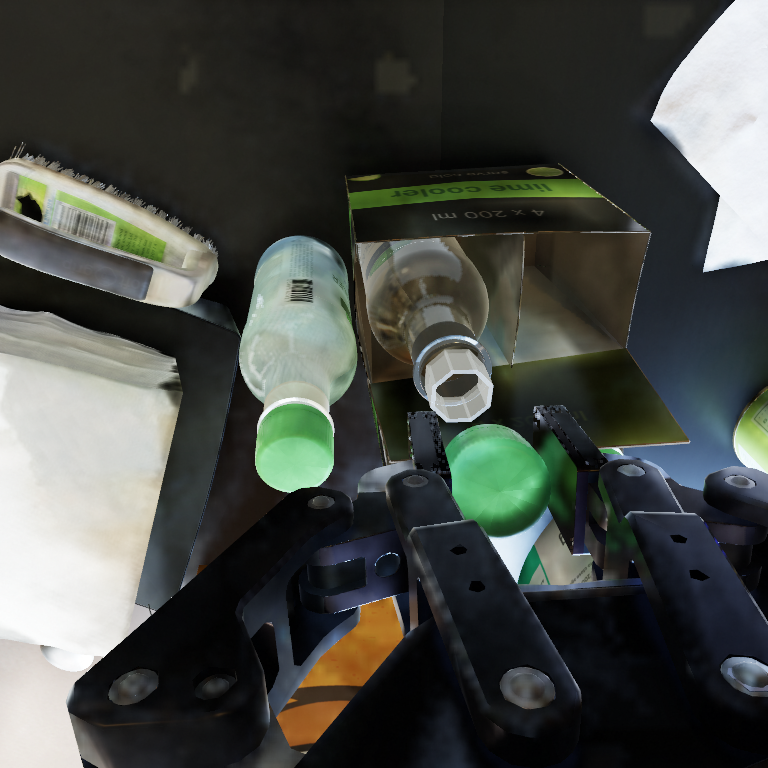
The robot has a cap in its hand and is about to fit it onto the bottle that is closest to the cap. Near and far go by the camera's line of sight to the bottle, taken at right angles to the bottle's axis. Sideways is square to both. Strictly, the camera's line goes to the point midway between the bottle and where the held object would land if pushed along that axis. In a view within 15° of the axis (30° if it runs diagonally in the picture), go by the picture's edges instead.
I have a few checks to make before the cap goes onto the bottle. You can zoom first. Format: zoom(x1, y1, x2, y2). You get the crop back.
zoom(340, 280, 620, 560)
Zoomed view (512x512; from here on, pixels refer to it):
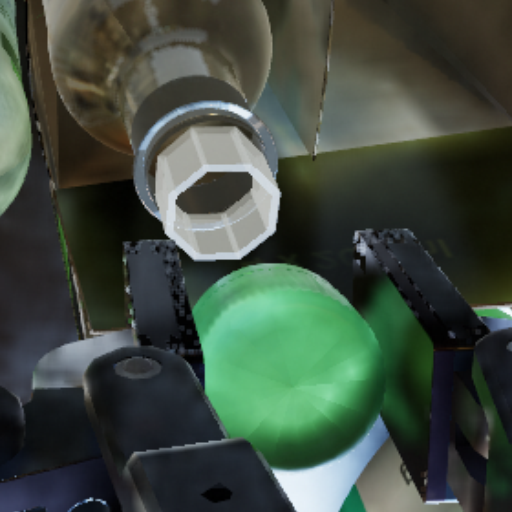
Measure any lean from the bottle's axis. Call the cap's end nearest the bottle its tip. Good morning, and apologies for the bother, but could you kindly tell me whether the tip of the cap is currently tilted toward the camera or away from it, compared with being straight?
Away
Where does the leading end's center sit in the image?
[269, 349]
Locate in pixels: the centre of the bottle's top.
[222, 213]
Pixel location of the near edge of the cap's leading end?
[237, 269]
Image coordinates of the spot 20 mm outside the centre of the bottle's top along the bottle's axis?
[248, 281]
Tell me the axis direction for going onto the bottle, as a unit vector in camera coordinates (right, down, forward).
[-0.09, -0.51, 0.86]
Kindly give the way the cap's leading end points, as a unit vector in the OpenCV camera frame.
[-0.01, -0.15, 0.99]
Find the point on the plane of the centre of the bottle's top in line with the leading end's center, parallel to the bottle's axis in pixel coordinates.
[220, 216]
